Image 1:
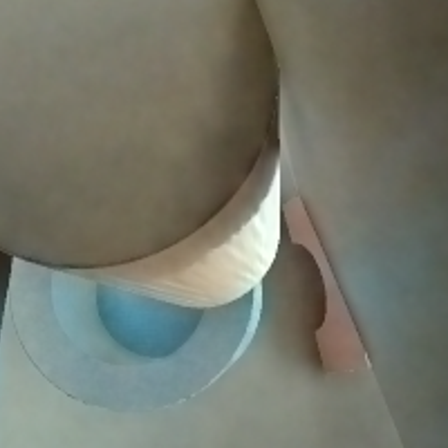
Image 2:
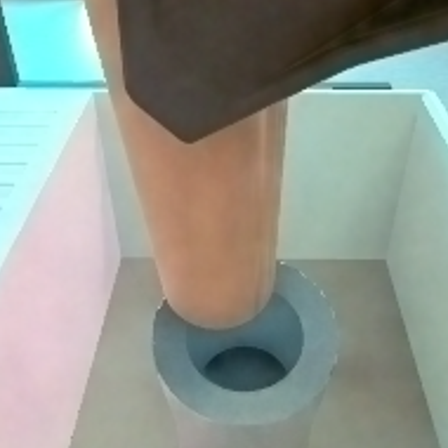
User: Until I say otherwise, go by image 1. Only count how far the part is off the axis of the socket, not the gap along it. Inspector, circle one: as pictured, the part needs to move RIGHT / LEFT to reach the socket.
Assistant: Left

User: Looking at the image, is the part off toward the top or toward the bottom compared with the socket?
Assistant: It's off toward the top of the image.
